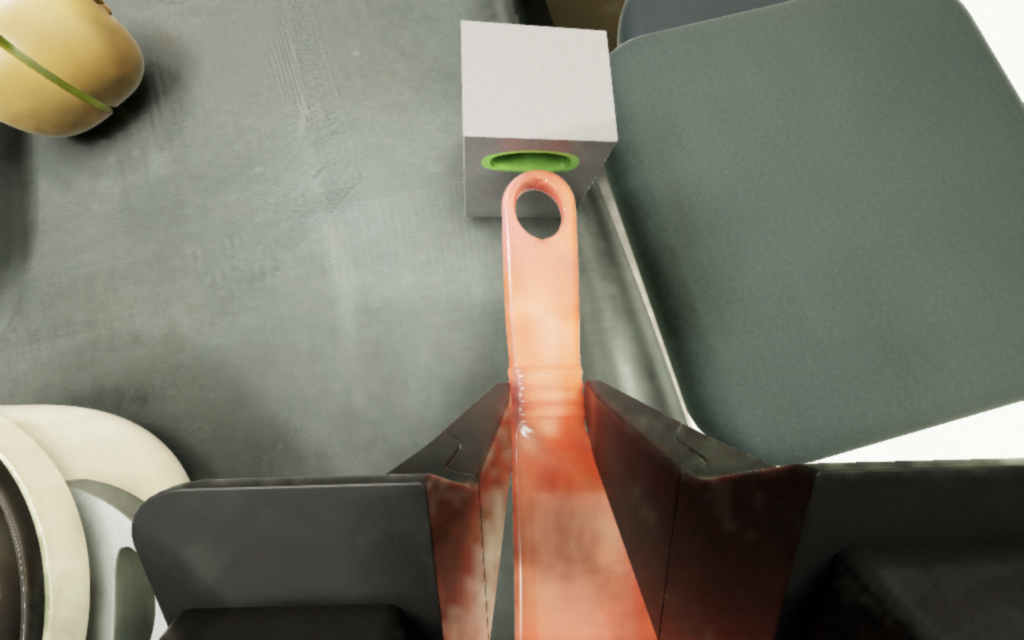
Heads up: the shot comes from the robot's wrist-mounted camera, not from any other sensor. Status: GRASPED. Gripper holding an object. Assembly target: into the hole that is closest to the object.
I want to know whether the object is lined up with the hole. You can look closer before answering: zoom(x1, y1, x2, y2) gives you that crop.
zoom(320, 60, 690, 430)
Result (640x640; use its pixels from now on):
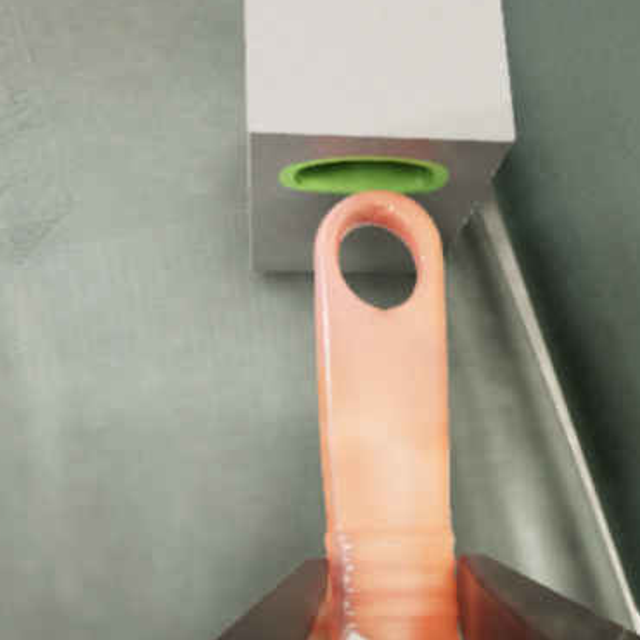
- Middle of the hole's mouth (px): (364, 176)
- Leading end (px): (375, 197)
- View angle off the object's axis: 56.5°
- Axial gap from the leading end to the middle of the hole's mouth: 2 mm
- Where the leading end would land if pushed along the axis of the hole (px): (375, 187)
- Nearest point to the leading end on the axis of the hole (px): (365, 186)
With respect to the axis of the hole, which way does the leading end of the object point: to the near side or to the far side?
Far side
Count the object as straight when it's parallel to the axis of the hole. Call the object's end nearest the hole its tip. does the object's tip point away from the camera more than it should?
yes
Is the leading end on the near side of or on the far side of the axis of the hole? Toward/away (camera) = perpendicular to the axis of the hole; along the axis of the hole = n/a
Far side
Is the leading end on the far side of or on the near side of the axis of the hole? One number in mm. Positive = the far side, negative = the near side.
4
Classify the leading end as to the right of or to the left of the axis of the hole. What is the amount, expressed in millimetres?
Right, 2 mm
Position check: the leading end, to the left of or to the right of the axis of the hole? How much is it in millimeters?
Right, 2 mm
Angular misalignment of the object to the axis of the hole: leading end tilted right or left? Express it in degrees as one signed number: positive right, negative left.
-0.6
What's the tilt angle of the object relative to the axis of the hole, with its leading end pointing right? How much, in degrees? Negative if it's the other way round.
-0.6
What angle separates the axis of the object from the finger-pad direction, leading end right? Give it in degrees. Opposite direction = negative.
-1.4
